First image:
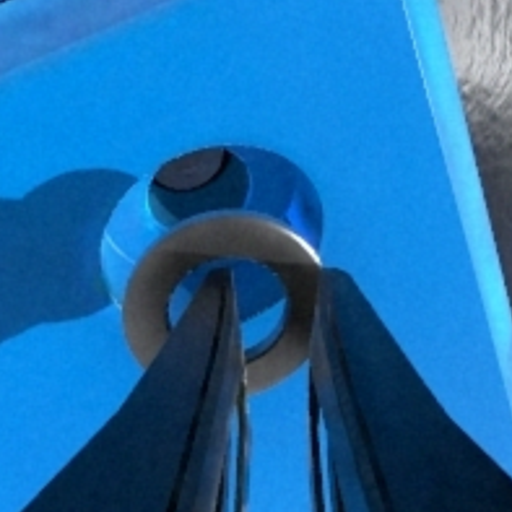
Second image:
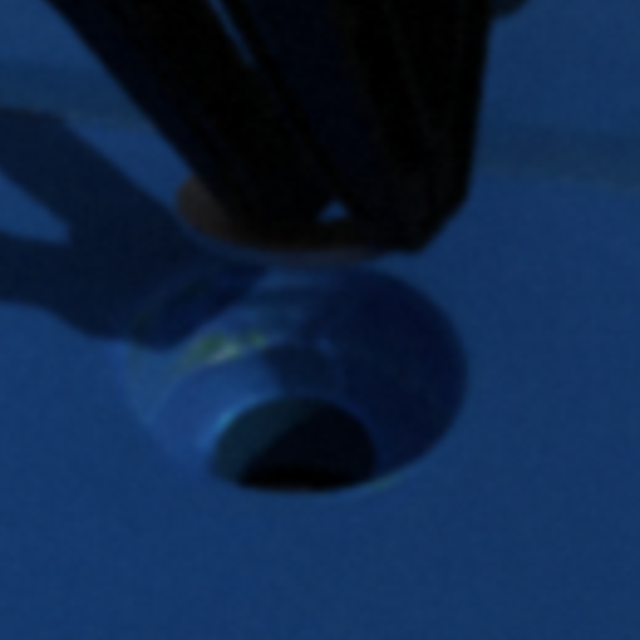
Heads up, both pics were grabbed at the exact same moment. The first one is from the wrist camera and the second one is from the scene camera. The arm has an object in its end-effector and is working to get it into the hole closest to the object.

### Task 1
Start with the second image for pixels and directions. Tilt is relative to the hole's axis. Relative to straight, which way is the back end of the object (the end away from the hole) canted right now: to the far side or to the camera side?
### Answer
Far side
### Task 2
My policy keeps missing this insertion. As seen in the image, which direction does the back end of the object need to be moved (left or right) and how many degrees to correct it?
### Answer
Right, 2.3 degrees
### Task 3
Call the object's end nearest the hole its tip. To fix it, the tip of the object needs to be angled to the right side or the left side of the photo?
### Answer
It needs to be angled to the left side.
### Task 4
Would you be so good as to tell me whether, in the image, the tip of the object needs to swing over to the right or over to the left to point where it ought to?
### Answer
It needs to swing 2.3° over to the left.
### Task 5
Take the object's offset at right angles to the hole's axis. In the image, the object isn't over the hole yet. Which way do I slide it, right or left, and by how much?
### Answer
Left, 1.1 mm
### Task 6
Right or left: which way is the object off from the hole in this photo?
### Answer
It's off to the right.
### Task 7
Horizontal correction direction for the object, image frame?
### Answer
left
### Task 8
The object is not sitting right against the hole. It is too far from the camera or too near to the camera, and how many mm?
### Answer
Too far from the camera, by 5.9 mm.
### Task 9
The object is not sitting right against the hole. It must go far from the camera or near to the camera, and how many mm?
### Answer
Near to the camera, by 5.9 mm.
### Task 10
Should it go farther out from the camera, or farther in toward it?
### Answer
Farther in toward the camera, 5.9 mm.
